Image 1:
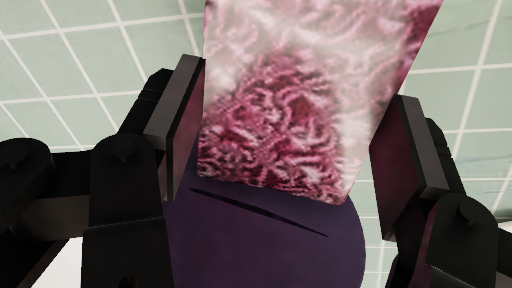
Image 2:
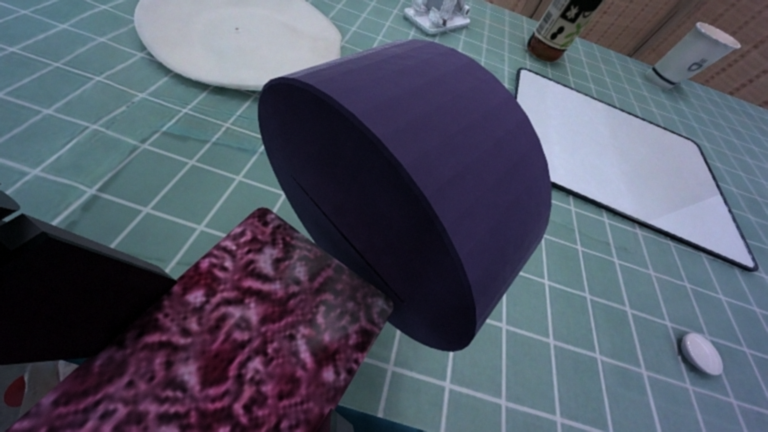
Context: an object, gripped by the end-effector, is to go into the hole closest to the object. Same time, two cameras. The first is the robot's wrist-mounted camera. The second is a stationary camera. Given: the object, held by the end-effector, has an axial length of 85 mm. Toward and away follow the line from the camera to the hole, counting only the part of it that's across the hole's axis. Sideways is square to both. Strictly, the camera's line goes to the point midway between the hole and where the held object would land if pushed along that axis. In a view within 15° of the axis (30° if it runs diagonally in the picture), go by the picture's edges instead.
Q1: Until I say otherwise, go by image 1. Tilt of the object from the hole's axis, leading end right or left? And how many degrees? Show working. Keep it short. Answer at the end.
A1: Leading end at (269,190)
50 mm back along its center line: (298,82)
If it were straight, that would be at (335,96)
The difference has a component of 38.3 px left
At about 3.47 px/mm, that's 38.3 / 3.47 = 11.0 mm
Its back end leans asin(11.0 / 50) = 13° that way, so its leading end points right
So: Right, 13 deg

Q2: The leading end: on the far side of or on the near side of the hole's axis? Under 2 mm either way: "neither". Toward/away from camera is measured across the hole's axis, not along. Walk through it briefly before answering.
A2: Image 1: leading end at (269,190), hole at (260,211)
Image 2: leading end at (327,252), hole at (343,236)
Let g be the gap along the axis, d the offset away from image 1's camera, and s the offset to the right in image 1
s ≈ -1.8 mm
In image 1 it looks 8.4 mm out along the axis: 0.61 g + 0.79 d + 0.01 s = 8.4
In image 2 it looks 7.3 mm out along the axis: 0.96 g + 0.29 d - 0.03 s = 7.3
Solving: g = 5.6 mm, d = 6.3 mm
So: Far side

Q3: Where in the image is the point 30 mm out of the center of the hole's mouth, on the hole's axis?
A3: (294,164)

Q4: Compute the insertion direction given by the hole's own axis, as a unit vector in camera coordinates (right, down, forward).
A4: [-0.35, 0.62, 0.70]

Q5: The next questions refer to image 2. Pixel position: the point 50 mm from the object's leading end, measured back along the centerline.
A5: (190,415)

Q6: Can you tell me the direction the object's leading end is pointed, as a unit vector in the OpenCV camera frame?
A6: [0.54, -0.70, 0.47]

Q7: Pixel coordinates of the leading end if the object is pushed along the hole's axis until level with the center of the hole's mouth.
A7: (341,242)

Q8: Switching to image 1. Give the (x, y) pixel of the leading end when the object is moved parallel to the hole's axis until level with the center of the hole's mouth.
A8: (264,198)
